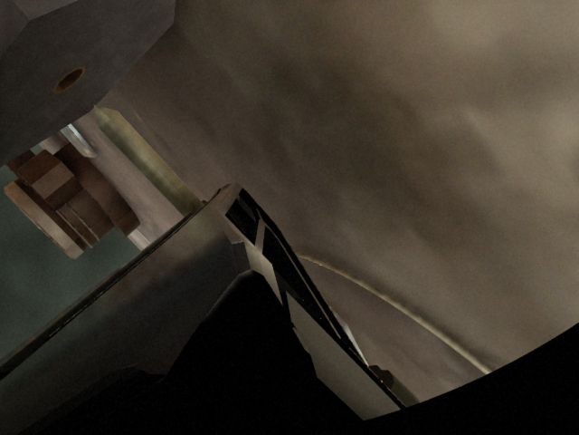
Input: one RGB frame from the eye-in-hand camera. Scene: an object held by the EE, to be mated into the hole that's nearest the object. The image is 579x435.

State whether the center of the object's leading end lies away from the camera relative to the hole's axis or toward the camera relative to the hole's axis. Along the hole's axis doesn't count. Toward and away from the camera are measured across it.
Away
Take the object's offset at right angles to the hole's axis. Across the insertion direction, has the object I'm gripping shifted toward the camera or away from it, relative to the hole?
It has shifted away from the camera.
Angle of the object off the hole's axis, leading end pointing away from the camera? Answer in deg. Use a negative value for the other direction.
-15.0
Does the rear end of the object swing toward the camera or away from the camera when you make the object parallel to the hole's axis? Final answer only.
Toward
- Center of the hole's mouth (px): (69, 80)
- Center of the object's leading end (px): (93, 104)
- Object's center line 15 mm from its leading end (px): (161, 175)
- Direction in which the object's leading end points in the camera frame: [-0.58, -0.69, -0.42]
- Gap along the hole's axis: 3 mm
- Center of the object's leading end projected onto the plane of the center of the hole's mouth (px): (78, 87)
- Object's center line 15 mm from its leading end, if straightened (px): (162, 177)
